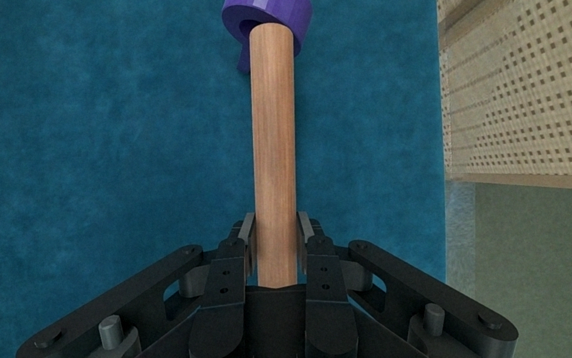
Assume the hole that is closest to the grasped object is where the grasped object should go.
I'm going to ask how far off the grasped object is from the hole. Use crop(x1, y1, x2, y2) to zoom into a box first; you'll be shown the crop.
crop(150, 0, 390, 240)
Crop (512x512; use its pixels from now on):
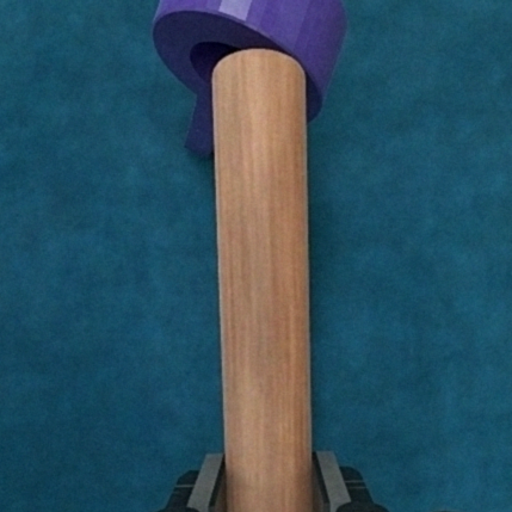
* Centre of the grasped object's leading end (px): (258, 69)
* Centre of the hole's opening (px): (238, 77)
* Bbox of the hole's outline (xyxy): [189, 41, 286, 108]
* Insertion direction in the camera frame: [0.32, -0.95, -0.03]
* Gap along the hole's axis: 5 mm
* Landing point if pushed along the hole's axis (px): (264, 52)
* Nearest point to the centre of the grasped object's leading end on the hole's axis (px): (233, 93)
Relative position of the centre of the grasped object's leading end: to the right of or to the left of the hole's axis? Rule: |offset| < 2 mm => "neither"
Right
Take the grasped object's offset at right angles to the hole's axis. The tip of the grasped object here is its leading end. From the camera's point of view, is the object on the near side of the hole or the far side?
The near side.
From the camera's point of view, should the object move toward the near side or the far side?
Toward the far side.
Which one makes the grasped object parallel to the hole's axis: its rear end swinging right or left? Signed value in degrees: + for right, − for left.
-20
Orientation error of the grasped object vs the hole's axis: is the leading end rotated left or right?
Left
